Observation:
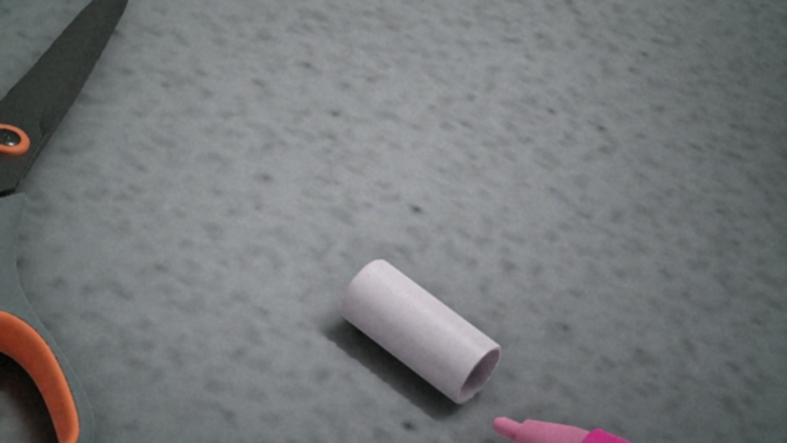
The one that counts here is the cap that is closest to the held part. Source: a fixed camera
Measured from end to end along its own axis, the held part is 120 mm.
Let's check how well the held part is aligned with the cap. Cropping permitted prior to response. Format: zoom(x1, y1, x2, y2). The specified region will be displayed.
zoom(370, 263, 550, 443)
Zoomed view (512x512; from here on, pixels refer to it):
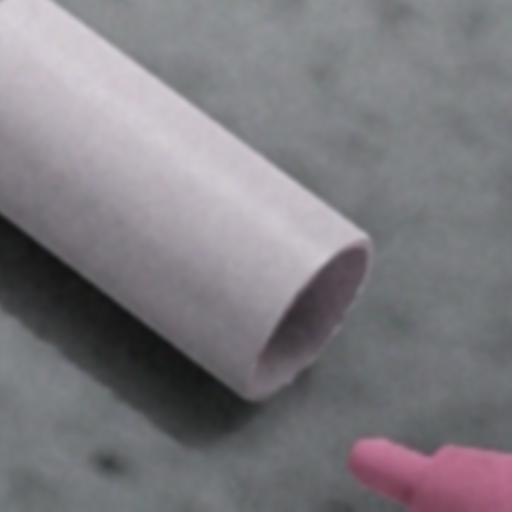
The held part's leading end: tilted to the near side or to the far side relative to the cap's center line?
Far side
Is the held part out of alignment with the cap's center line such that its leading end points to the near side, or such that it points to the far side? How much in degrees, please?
7° to the far side
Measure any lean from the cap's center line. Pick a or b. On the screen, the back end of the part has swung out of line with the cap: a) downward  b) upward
b
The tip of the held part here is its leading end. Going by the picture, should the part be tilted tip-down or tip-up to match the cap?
tip-up
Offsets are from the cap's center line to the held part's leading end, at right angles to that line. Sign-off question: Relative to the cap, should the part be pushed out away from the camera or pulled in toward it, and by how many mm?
Out away from the camera, 1.4 mm
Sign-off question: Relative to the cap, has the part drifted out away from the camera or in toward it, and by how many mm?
In toward the camera, 1.4 mm
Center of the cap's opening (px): (310, 320)
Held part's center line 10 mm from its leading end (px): (466, 503)
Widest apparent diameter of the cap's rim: 181 px
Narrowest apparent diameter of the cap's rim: 50 px
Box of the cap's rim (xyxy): [252, 246, 367, 393]
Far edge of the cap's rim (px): (330, 335)
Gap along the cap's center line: 10.0 mm
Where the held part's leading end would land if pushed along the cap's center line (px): (258, 381)
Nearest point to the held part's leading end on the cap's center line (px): (408, 393)
